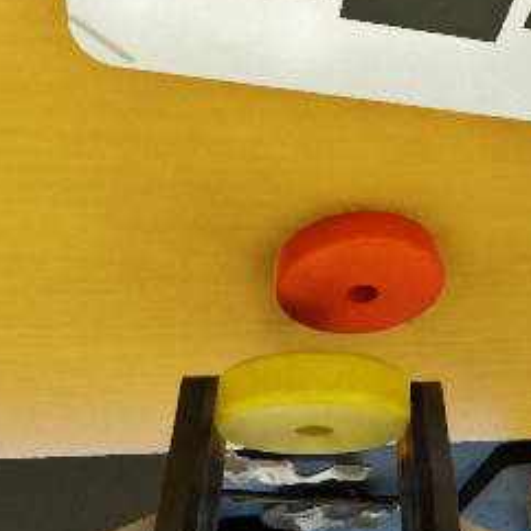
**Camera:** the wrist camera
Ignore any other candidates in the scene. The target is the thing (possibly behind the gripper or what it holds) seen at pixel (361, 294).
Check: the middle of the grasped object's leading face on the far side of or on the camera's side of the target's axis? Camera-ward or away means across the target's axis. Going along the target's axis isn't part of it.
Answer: camera's side
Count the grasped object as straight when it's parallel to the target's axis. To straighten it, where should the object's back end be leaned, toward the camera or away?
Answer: It should be leaned toward the camera.
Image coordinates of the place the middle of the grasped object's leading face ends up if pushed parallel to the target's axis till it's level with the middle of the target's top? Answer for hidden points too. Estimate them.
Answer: x=309, y=292
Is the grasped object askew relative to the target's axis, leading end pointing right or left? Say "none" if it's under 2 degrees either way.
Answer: right
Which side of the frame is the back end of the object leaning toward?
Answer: Left
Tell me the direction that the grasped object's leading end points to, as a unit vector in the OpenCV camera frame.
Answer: [-0.02, -0.82, 0.58]
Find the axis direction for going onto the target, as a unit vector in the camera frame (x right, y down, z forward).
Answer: [-0.09, -0.75, 0.66]
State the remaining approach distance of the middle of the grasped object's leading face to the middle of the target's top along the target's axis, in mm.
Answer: 20.9 mm
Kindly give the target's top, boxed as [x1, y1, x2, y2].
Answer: [276, 242, 445, 336]
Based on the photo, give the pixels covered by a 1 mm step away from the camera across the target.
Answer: 2.4
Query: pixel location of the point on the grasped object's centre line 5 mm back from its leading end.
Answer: x=313, y=409
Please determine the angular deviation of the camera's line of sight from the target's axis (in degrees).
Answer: 58 degrees
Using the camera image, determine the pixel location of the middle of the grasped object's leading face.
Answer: x=314, y=383
